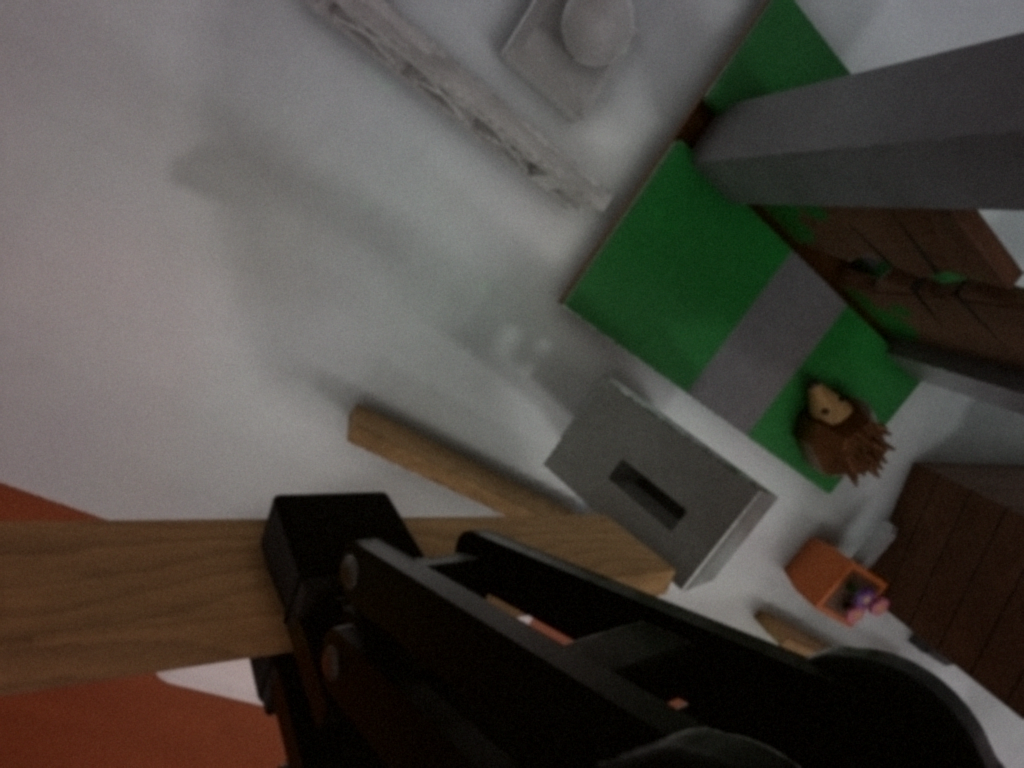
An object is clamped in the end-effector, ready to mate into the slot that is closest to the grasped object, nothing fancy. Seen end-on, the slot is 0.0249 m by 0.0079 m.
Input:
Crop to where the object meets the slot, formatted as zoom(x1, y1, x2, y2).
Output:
zoom(500, 438, 830, 768)
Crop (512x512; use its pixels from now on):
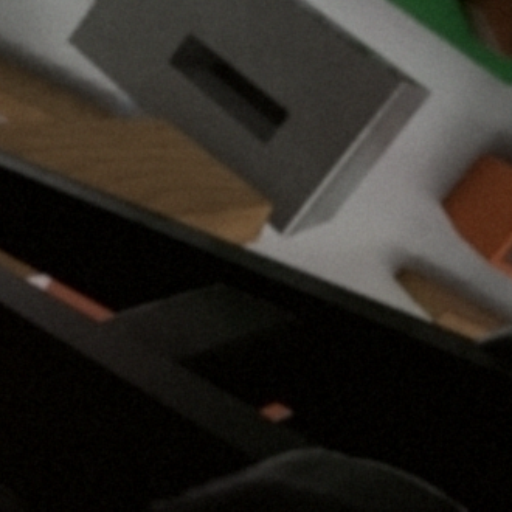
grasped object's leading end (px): (208, 177)
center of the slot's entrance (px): (226, 86)
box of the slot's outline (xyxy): [166, 31, 291, 146]
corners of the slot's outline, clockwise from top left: (189, 31), (291, 113), (265, 146), (166, 62)
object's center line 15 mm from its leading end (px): (139, 182)
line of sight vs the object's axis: 40°
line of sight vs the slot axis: 18°
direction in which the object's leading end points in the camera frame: [0.79, 0.14, 0.59]
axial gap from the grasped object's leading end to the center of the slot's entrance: 30 mm
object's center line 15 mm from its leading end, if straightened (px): (172, 181)
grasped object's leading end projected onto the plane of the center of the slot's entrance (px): (263, 171)
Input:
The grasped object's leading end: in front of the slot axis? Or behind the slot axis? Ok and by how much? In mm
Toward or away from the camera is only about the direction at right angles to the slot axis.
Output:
in front, 7 mm
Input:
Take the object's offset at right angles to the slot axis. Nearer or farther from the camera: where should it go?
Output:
farther
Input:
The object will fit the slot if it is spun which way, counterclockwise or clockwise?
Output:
clockwise
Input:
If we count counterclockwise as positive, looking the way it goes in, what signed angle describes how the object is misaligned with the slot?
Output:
10°
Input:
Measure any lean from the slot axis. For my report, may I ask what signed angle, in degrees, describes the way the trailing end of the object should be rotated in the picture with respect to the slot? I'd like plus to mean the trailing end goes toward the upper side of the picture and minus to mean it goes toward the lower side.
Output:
+2°
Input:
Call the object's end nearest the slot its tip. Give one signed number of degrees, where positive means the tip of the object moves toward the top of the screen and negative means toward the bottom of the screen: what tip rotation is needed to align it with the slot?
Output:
-2
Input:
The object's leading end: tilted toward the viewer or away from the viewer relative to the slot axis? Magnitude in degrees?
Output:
toward, 21°
